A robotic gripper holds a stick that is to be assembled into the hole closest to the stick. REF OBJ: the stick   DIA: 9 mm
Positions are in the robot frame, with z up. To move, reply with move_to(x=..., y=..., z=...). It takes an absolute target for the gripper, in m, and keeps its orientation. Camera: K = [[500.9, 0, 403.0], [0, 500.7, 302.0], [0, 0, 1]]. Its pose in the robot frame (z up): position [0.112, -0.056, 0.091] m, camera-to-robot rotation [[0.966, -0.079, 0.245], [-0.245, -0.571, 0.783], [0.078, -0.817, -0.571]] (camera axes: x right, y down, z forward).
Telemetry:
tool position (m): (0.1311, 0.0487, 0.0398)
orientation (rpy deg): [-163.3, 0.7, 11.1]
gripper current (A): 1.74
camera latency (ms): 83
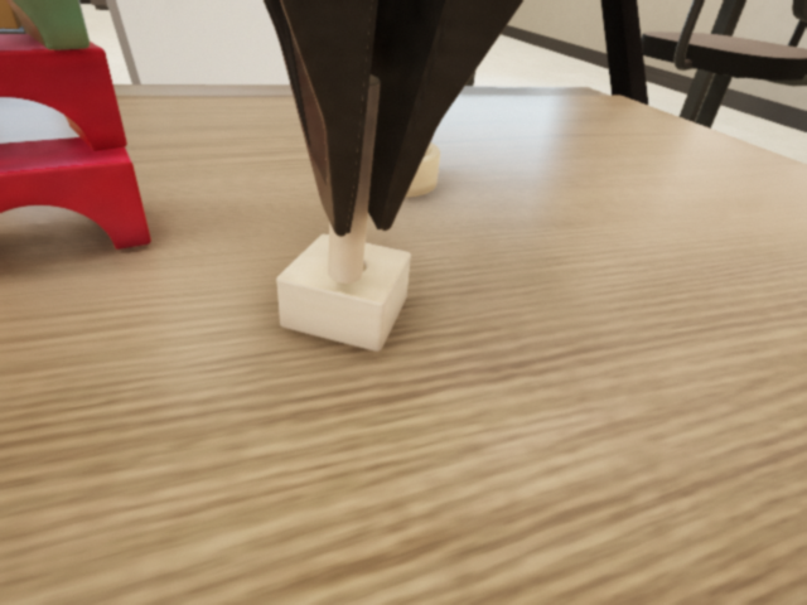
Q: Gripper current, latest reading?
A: 1.74 A

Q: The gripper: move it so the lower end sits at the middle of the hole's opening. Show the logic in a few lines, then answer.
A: Now at (0.1311, 0.0487, 0.0398)
Move by (0.0031, 0.0100, -0.0032)
x: 0.1311 + 0.0031 = 0.1342
y: 0.0487 + 0.0100 = 0.0587
z: 0.0398 - 0.0032 = 0.0366
Answer: move_to(x=0.1342, y=0.0587, z=0.0366)
